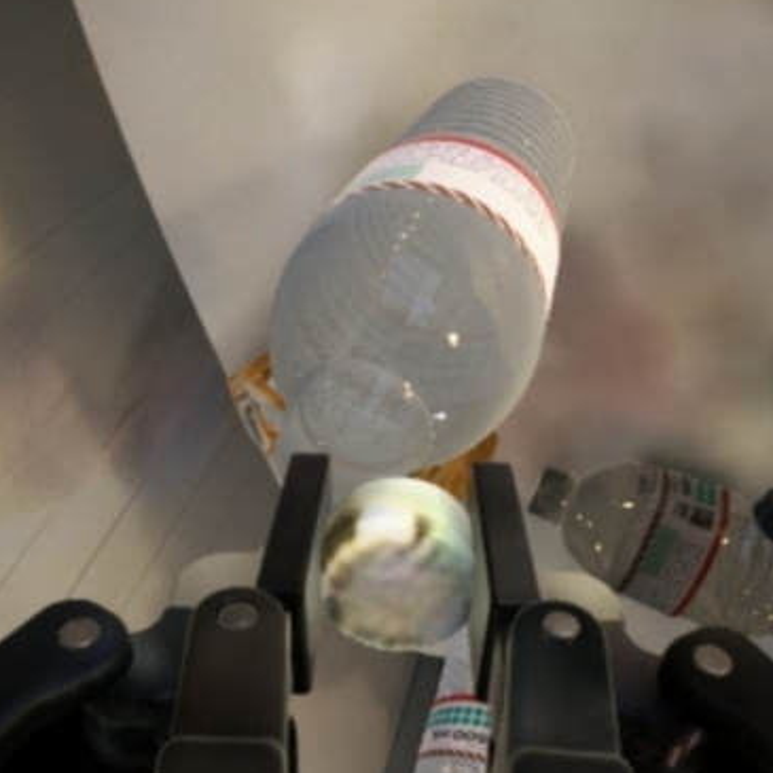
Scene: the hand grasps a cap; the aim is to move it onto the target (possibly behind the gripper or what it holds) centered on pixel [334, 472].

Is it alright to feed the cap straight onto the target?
Not yet. Swing the cap's back end 7° left and 23° to the far side, pivoting on its leading end. Move the cap 15.7 mm left and 2.6 mm to the near side. Then push it straight on.
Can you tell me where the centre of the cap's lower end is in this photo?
(399, 546)
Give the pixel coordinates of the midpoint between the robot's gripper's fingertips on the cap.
(400, 500)
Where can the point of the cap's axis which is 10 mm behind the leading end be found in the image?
(398, 578)
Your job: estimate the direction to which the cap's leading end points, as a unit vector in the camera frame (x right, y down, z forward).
[-0.03, -0.40, 0.91]
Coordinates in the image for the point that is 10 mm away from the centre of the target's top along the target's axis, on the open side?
(314, 512)
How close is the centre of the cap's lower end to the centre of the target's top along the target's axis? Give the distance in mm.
7.7 mm
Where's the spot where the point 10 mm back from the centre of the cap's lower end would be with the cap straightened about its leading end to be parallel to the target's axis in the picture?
(383, 591)
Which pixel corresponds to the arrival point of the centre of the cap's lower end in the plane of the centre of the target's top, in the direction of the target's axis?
(410, 514)
